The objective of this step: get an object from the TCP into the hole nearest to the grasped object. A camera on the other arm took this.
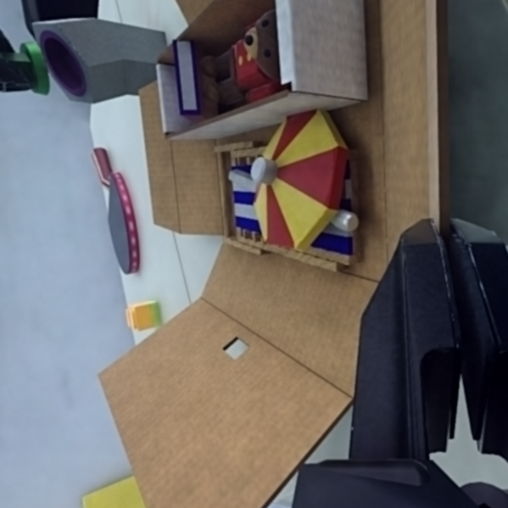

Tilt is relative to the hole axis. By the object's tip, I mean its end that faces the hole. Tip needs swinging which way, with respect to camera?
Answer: Away from the camera.
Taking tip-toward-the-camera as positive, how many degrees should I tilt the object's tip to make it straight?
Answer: -8 degrees
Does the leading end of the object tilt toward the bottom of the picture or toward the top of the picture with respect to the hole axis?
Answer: Down
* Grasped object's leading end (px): (40, 69)
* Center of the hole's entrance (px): (63, 64)
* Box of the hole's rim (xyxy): [44, 37, 81, 90]
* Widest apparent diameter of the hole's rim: 61 px
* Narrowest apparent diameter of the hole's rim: 23 px
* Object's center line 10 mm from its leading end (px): (24, 68)
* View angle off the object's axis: 76°
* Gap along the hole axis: 0.0167 m
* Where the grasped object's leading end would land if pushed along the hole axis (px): (61, 65)
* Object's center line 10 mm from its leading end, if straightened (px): (26, 71)
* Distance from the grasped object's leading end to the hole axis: 0.0025 m
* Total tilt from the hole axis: 17°
